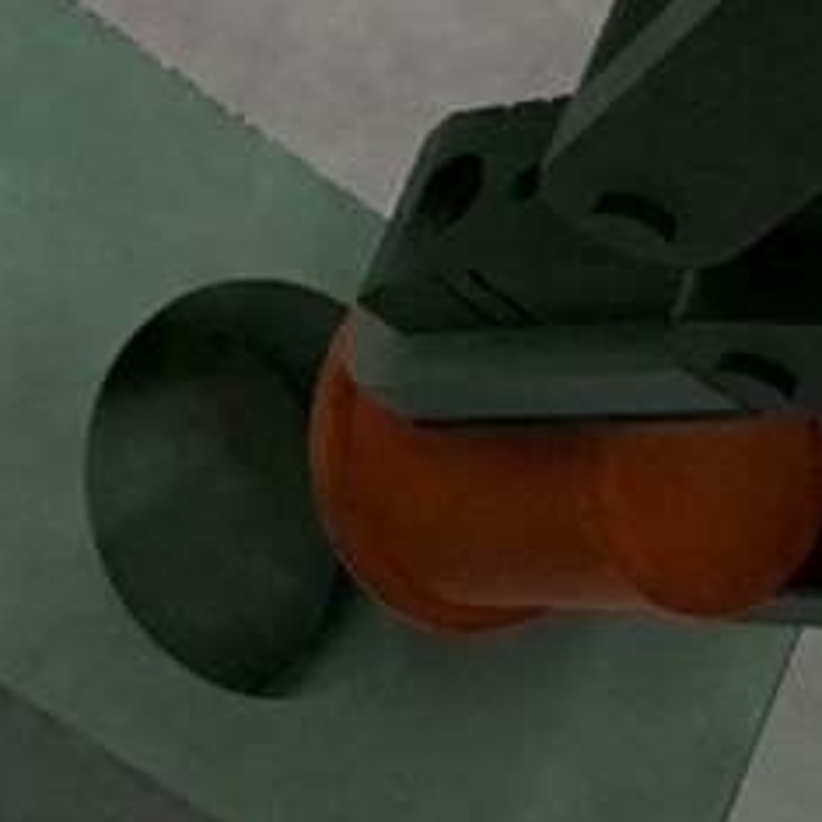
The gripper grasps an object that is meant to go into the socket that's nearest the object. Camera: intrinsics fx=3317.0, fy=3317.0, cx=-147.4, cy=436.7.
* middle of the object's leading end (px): (471, 433)
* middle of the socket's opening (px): (274, 487)
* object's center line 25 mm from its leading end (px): (686, 462)
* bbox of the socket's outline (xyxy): [85, 278, 453, 700]
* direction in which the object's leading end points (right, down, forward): [-0.44, -0.08, 0.89]
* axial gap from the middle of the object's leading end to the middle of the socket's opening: 5.4 mm
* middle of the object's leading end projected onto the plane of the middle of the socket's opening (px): (433, 443)
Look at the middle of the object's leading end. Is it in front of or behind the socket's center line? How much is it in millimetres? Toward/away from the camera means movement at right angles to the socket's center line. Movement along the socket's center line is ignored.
behind, 15.3 mm
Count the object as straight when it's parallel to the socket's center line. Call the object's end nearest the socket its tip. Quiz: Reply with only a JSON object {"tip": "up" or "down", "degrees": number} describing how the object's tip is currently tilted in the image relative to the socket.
{"tip": "up", "degrees": 14}
